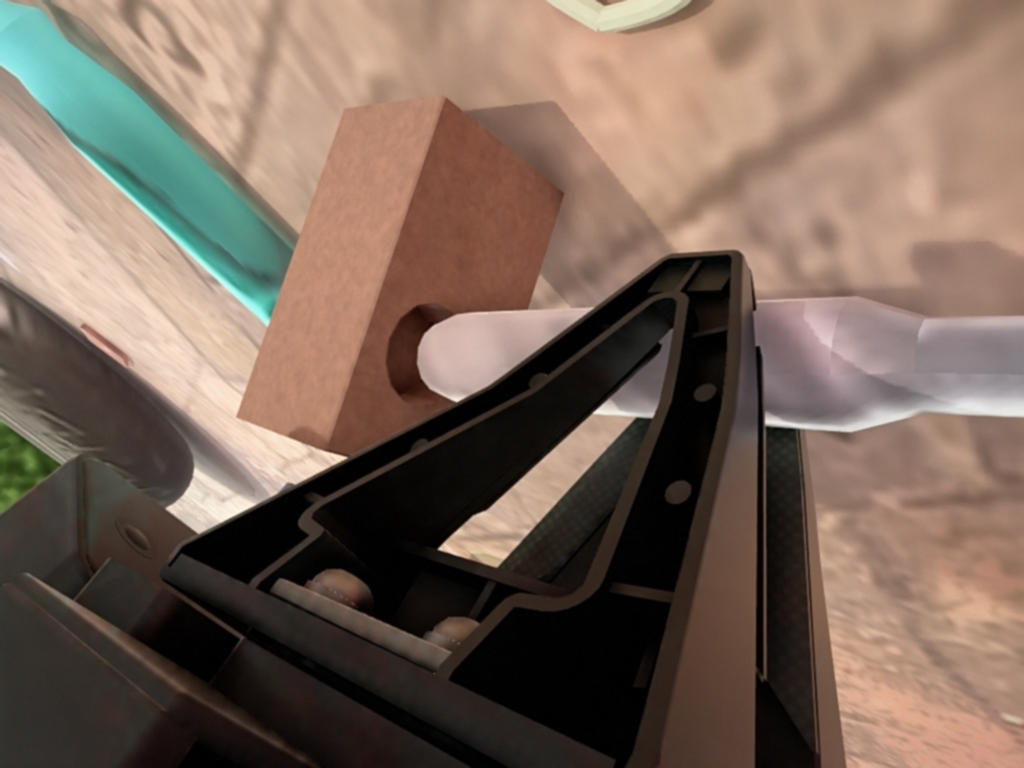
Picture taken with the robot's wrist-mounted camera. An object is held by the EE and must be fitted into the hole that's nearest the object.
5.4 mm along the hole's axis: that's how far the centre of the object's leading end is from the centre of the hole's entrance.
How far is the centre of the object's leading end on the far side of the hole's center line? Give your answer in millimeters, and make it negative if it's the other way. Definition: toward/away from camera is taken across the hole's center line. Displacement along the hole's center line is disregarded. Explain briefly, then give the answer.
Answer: Leading end at (443, 358), hole at (427, 354)
Gap along the axis ≈ 5.4 mm
Pushed straight in, it lands at (425, 354)
Its miss has a component of 1.8 px toward the camera
Scale that way ≈ 3.66 px/mm
Offset = 1.8 / 3.66 = 0.5 mm
Answer: -0.5
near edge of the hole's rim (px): (386, 346)
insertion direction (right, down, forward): [-0.73, -0.16, 0.67]
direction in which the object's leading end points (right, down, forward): [-0.75, -0.03, 0.66]
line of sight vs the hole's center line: 42°
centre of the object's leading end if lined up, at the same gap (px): (445, 358)
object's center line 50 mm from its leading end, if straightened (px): (656, 401)
